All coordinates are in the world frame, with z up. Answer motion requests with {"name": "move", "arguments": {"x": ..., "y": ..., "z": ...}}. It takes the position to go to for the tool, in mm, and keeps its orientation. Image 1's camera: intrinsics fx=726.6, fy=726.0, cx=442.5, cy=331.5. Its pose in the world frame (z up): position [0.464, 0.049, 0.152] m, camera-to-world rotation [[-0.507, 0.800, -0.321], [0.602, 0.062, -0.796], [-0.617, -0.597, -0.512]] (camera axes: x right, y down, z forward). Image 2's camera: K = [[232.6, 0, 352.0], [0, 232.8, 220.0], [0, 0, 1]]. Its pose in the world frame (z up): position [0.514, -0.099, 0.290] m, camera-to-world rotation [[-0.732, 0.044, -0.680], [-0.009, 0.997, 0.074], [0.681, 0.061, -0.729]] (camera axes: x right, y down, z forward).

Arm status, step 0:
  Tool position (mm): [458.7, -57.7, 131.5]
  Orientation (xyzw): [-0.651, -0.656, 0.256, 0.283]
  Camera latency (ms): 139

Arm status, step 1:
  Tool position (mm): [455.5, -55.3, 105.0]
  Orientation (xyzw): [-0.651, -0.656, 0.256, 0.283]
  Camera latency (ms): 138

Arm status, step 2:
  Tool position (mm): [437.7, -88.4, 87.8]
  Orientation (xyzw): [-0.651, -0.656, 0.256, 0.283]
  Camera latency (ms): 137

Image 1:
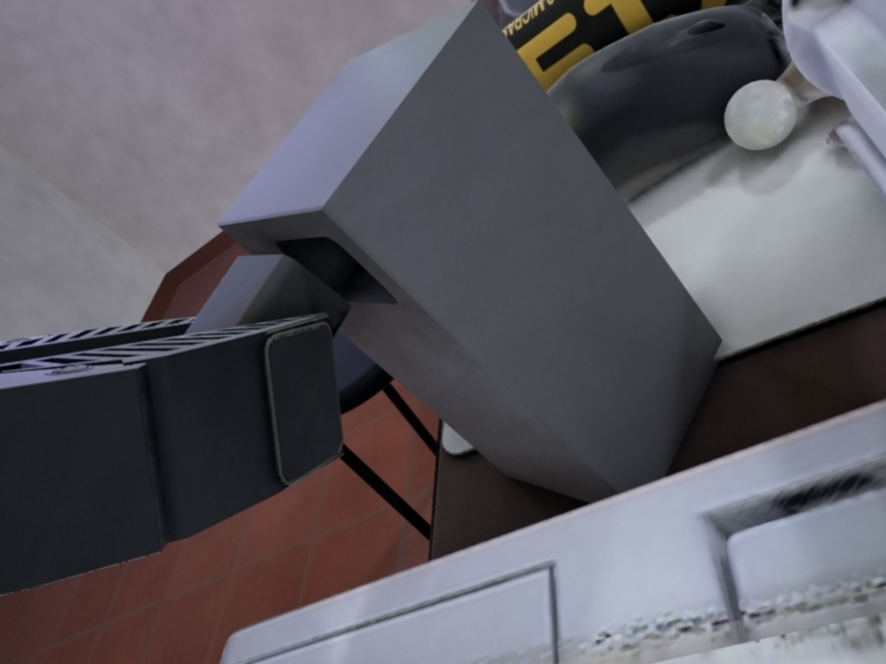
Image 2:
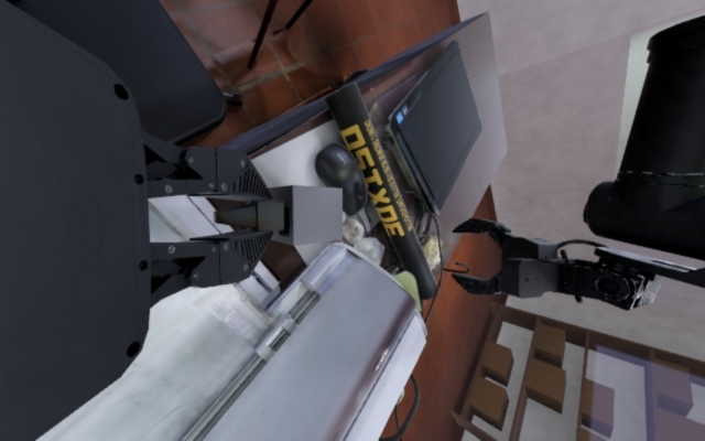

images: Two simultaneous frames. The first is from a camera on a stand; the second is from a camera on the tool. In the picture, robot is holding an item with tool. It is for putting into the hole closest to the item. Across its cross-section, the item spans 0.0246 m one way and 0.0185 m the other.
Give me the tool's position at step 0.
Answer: [458.7, -57.7, 131.5]

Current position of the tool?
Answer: [437.7, -88.4, 87.8]

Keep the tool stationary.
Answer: {"name": "move", "arguments": {"x": 437.7, "y": -88.4, "z": 87.8}}
